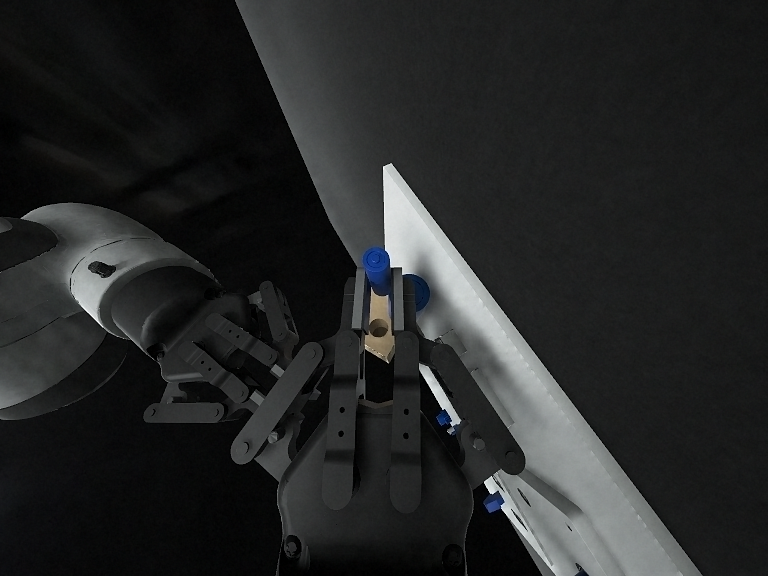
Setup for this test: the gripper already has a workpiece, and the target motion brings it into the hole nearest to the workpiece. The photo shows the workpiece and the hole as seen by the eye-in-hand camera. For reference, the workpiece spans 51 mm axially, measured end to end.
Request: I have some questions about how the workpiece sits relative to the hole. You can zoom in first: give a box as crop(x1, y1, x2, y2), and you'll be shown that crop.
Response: crop(320, 230, 460, 370)
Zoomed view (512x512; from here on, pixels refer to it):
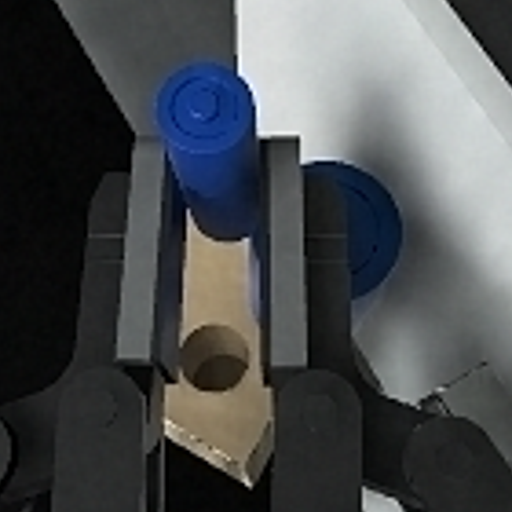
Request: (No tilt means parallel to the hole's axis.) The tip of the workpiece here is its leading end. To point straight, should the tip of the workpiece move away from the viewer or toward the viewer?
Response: toward
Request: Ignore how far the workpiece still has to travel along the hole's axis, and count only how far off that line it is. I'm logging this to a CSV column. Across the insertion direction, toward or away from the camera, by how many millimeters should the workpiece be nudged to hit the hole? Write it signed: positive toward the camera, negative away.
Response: 5.6
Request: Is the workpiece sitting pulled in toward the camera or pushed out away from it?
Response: Pushed out away from the camera, 5.6 mm.
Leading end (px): [227, 209]
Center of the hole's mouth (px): [214, 357]
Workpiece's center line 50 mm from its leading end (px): [204, 105]
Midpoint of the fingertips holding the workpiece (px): [220, 197]
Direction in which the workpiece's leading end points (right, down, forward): [0.06, 0.29, 0.96]
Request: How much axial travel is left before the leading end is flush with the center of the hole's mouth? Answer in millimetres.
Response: Can't tell exactly at this size: roughly 73 to 97 mm. A closer look would settle it.
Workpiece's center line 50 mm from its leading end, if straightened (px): [199, 56]
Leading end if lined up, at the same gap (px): [177, 249]
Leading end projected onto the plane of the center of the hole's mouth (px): [248, 328]
